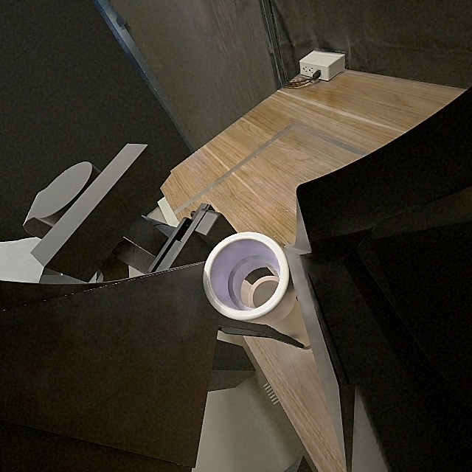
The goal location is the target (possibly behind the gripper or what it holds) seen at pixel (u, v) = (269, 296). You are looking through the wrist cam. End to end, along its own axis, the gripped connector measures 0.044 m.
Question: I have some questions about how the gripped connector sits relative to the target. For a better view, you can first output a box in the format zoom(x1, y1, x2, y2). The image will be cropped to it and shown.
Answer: zoom(180, 220, 310, 350)
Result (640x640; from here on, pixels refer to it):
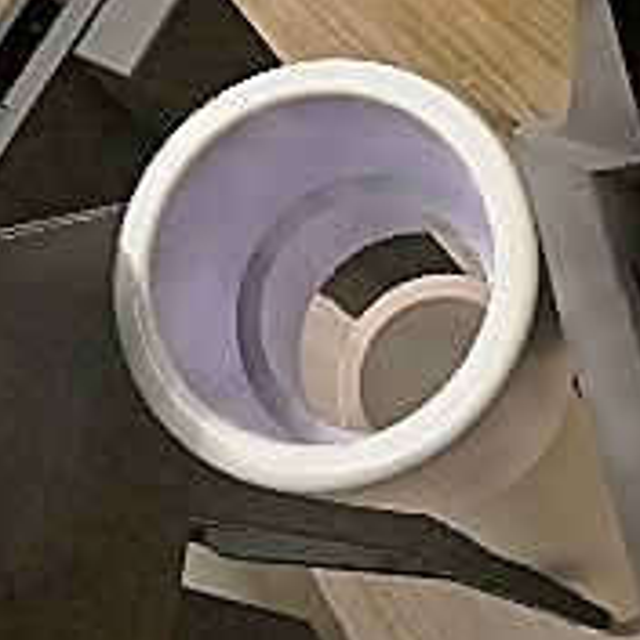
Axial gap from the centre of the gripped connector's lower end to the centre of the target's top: 11.4 mm
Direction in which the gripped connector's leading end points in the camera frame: [0.30, 0.39, 0.87]

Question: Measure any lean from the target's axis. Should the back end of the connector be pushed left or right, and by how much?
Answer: Left, 4°
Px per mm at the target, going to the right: 8.2
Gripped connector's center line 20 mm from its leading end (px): (379, 317)
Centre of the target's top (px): (441, 378)
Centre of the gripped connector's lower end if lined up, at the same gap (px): (416, 350)
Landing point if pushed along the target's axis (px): (443, 379)
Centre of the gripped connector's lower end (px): (418, 351)
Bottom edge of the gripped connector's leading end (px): (434, 513)

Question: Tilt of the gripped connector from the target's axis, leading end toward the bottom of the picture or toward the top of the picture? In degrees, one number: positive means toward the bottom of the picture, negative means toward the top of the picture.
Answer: -8

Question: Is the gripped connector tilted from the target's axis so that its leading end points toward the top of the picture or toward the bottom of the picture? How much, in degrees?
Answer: Up, 8°
